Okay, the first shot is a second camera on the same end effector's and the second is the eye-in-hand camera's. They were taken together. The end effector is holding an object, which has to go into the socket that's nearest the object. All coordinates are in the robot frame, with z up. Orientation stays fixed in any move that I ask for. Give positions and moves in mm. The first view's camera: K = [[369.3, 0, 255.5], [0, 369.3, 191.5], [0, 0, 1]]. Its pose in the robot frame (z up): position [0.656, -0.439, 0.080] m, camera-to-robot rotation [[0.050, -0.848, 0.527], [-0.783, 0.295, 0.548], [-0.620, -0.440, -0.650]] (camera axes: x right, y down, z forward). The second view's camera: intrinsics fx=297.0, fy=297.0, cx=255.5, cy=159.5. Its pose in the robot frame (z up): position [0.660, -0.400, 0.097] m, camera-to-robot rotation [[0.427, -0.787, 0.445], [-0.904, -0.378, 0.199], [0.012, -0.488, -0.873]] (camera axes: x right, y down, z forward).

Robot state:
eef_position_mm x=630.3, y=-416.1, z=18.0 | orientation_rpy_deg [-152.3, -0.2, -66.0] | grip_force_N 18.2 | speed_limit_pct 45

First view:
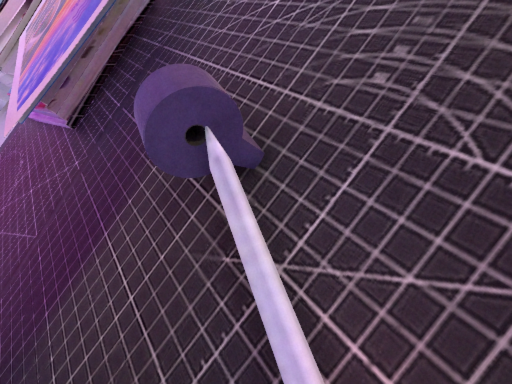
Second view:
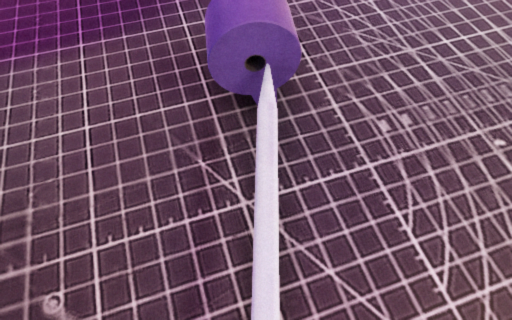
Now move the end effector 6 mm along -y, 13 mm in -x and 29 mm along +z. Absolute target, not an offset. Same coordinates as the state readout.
x=617.3, y=-422.1, z=47.0
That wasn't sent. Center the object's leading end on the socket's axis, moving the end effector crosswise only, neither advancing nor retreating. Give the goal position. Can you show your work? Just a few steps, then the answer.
Now at x=630.3, y=-416.1, z=18.0
Move by x=-2.2, y=3.5, z=0.2
x: 630.3 - 2.2 = 628.1
y: -416.1 + 3.5 = -412.6
z: 18.0 + 0.2 = 18.2
So: x=628.1, y=-412.6, z=18.2
